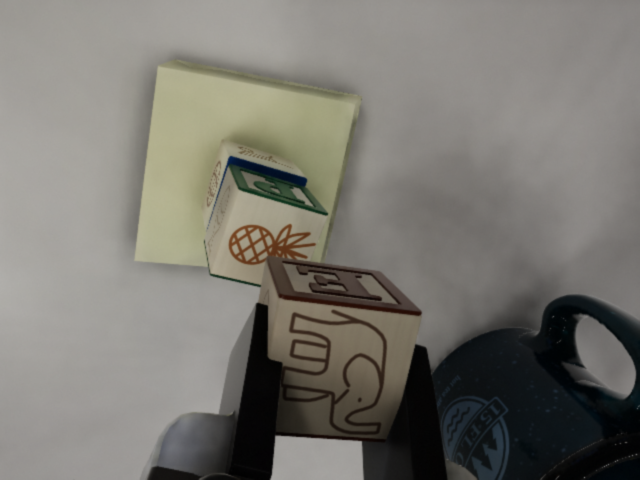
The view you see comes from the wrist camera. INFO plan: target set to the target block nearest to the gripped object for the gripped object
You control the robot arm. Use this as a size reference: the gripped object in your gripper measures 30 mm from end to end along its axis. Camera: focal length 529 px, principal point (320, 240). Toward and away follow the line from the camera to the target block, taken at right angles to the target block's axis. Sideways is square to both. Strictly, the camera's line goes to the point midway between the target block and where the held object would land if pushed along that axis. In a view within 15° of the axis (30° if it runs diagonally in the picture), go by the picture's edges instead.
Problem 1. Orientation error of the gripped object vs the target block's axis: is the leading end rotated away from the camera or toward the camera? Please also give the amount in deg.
Away, 10°

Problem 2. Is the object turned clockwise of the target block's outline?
No.

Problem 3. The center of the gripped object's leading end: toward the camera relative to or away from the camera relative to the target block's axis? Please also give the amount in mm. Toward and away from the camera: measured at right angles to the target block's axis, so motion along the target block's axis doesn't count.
Away, 7 mm

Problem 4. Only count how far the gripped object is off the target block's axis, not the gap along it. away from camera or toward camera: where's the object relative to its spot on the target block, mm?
away from camera, 7 mm
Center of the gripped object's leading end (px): (313, 318)
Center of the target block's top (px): (269, 244)
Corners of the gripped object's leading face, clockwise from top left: (265, 254), (380, 271), (357, 377), (246, 367)
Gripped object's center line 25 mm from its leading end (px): (334, 363)
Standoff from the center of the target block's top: 37 mm
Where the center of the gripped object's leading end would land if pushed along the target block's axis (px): (284, 259)
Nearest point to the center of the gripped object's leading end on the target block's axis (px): (296, 302)
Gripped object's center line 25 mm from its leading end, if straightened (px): (343, 378)
